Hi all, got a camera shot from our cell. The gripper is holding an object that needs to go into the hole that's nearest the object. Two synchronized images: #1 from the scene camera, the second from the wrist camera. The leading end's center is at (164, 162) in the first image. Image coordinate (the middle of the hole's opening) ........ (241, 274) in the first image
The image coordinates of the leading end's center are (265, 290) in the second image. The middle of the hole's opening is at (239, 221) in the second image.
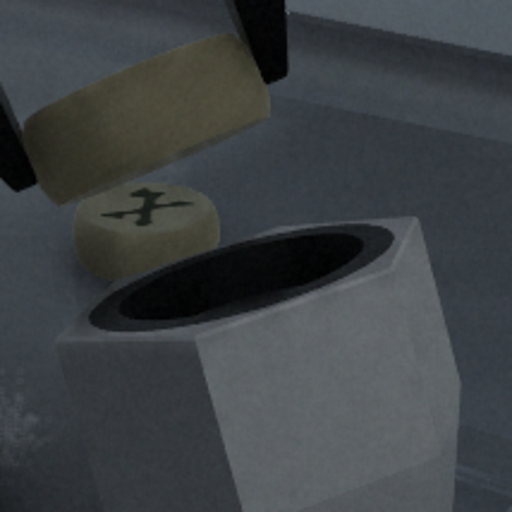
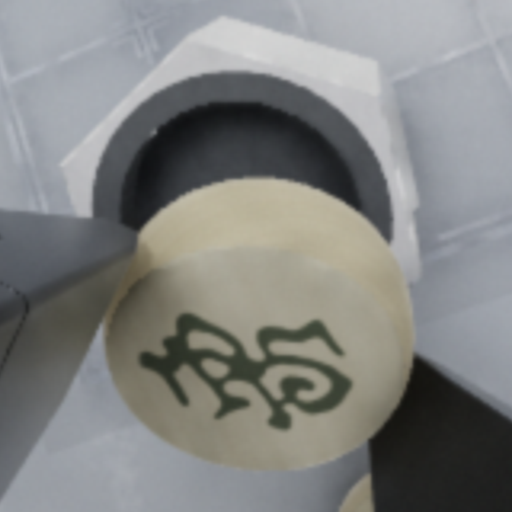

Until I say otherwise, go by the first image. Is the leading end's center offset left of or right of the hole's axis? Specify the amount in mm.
Left, 6.5 mm

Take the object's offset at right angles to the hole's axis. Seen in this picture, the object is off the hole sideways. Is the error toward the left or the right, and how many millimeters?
Toward the left, 6.5 mm

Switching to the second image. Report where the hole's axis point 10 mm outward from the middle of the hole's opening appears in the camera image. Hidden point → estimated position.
(227, 247)

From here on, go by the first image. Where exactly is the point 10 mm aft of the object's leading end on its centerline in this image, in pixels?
(138, 99)

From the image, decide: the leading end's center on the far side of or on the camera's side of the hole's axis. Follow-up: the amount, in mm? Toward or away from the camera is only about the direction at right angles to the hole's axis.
Camera's side, 2.1 mm

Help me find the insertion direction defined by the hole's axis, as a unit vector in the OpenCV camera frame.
[0.25, 0.96, 0.15]

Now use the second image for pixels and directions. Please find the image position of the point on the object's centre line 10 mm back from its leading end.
(256, 347)

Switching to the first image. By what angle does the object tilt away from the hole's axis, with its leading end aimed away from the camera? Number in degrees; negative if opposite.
-10

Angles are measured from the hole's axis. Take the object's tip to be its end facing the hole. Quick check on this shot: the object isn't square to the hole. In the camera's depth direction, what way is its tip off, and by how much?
Toward the camera, 10°

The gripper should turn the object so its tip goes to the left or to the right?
So the tip goes to the left.

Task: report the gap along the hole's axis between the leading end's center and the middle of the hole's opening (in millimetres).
19.8 mm

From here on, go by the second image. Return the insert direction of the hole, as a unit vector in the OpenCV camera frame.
[0.10, -0.21, 0.97]

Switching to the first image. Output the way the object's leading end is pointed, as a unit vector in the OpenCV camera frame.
[0.40, 0.92, -0.02]

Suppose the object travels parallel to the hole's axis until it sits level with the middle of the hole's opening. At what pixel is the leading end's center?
(200, 289)

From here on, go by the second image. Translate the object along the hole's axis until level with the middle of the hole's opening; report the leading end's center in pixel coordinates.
(282, 230)

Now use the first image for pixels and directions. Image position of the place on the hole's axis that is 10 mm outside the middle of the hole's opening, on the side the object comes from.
(224, 211)

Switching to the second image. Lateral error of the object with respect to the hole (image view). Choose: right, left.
Right

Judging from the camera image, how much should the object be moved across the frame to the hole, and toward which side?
6.8 mm toward the left
